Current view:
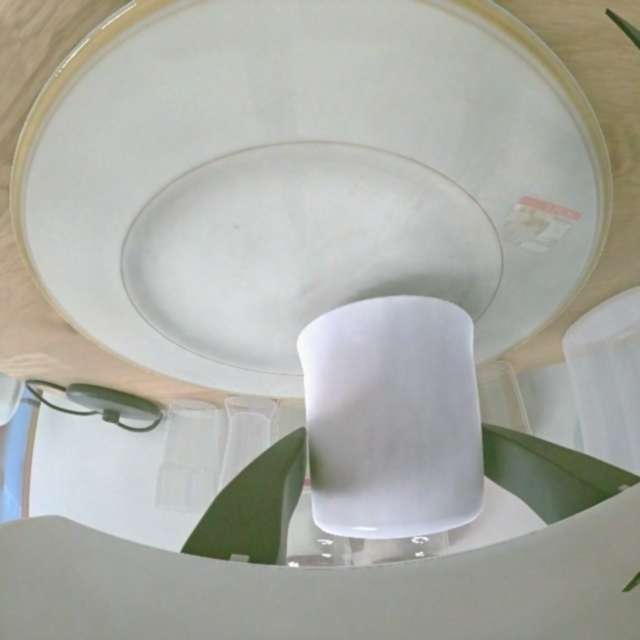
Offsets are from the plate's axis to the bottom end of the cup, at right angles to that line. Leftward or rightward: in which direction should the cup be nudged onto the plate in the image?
Leftward
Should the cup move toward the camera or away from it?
toward
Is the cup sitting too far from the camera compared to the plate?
Yes
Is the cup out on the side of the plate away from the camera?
Yes
